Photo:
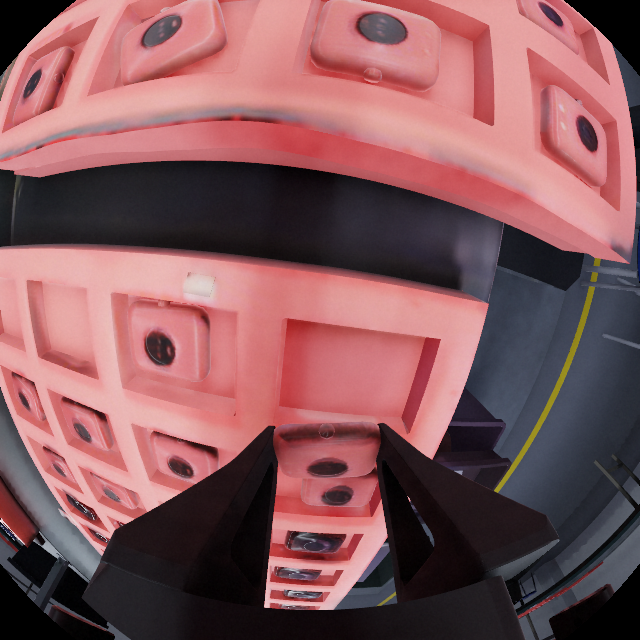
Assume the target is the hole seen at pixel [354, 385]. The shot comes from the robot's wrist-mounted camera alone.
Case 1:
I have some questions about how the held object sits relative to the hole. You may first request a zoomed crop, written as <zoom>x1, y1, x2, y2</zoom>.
<zoom>170, 220, 500, 550</zoom>
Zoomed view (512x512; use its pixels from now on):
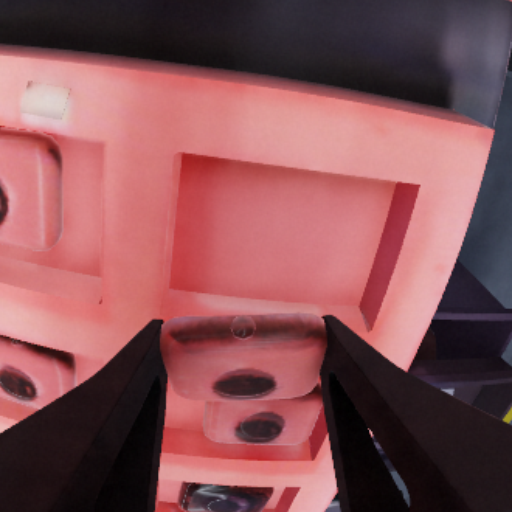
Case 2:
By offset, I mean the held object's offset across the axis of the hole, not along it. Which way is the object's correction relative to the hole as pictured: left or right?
Right
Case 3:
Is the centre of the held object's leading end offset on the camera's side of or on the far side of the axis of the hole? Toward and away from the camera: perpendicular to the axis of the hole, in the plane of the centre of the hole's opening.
Far side
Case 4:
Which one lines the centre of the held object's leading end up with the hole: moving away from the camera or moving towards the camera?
Towards
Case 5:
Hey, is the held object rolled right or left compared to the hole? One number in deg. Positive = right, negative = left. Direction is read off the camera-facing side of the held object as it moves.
-10
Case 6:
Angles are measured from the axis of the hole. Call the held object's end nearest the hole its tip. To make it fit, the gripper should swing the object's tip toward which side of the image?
Left
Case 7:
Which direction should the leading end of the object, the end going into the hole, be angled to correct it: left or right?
left
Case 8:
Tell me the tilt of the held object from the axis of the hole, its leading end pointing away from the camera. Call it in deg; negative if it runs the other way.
-16
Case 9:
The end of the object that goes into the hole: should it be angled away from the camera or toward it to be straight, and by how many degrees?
Away from the camera, 16°
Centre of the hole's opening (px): [286, 256]
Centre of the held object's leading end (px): [243, 349]
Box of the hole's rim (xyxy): [159, 150, 421, 333]
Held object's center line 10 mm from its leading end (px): [244, 381]
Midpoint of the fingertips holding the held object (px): [243, 336]
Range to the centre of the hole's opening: 11.1 cm
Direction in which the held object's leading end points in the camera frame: [-0.01, -0.54, 0.84]
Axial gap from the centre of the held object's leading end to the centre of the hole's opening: 7 mm
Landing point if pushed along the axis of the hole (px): [242, 331]
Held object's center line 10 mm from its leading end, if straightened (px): [244, 375]
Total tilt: 16 degrees
